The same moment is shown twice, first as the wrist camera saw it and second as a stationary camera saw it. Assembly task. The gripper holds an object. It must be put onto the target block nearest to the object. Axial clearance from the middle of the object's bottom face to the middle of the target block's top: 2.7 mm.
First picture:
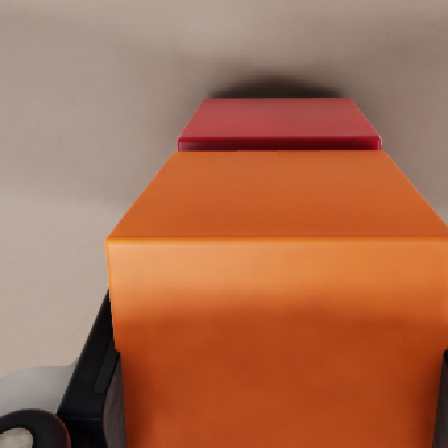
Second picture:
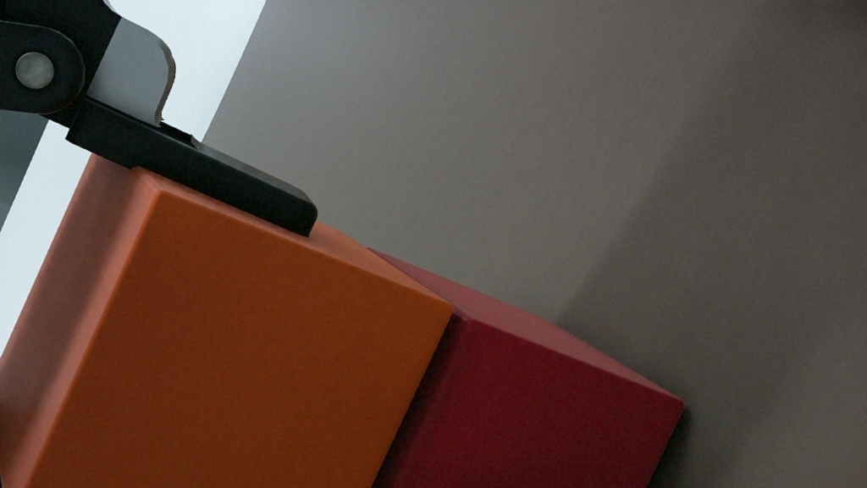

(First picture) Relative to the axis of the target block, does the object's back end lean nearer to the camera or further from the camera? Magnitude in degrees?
Nearer, 3°

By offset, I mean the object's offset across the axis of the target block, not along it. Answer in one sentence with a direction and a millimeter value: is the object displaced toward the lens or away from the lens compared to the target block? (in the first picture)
It is displaced 3.0 mm away from the lens.

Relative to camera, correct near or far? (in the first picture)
Near

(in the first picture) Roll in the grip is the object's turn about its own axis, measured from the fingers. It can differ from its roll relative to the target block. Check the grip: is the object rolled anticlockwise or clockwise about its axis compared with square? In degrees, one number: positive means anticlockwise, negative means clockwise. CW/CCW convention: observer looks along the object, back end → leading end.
1
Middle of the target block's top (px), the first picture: (279,231)
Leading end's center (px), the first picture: (279,247)
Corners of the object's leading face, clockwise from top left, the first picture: (172,150), (385,149), (375,336), (183,336)
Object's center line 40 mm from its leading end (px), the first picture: (280,351)
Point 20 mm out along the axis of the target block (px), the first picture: (281,274)
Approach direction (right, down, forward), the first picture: [-0.01, -0.31, 0.95]
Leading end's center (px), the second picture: (333,390)
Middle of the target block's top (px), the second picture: (352,401)
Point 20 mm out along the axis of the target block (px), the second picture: (249,368)
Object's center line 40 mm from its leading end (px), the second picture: (117,322)
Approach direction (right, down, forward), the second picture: [0.81, 0.34, 0.47]
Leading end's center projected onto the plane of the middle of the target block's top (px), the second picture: (346,394)
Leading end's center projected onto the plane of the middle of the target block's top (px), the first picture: (279,242)

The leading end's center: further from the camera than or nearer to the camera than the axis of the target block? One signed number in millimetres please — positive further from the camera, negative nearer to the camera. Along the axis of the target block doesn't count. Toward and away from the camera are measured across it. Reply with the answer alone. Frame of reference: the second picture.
2.9

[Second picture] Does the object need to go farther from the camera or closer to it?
Closer to the camera, by 2.9 mm.
